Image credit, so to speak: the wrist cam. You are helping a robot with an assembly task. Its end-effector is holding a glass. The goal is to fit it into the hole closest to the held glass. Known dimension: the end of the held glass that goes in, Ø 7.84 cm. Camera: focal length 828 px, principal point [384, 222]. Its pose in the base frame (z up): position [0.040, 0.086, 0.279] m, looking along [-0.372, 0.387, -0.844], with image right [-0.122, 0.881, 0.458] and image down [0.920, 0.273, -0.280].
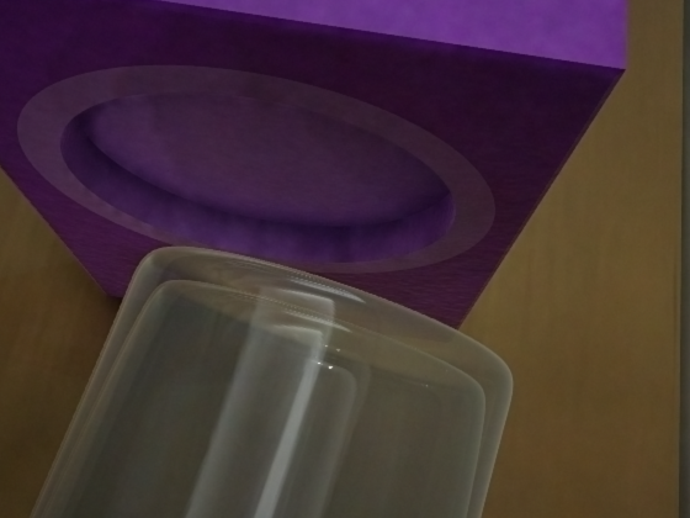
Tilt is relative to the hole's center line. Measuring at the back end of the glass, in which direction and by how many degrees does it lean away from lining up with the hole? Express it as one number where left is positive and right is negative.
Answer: +10°
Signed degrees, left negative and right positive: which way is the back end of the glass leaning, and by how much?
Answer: -10°
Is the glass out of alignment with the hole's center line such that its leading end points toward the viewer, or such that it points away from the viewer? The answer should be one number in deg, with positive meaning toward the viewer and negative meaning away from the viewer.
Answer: +8
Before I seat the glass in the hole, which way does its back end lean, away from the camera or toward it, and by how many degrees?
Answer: Away from the camera, by 8 degrees.
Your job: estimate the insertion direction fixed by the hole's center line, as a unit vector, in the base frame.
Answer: [-1.00, 0.00, 0.00]
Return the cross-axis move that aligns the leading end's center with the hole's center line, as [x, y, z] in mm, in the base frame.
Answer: [0.0, -17.3, -7.0]
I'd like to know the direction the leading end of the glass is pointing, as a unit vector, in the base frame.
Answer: [-0.98, 0.12, 0.18]
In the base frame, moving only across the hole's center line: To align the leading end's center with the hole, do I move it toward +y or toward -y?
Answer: -y
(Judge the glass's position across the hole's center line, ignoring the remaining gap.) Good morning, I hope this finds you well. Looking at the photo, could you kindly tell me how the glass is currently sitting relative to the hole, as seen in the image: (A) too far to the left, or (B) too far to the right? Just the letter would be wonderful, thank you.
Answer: B
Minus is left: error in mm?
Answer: 18.6 mm
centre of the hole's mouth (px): [261, 195]
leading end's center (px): [332, 309]
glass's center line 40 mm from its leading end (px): [266, 506]
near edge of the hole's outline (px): [265, 100]
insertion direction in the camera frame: [0.12, -0.92, 0.37]
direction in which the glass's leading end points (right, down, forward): [0.30, -0.92, 0.26]
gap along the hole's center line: 22.5 mm
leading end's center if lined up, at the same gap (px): [242, 296]
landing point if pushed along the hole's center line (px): [348, 208]
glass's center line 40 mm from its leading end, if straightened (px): [301, 515]
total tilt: 12 degrees
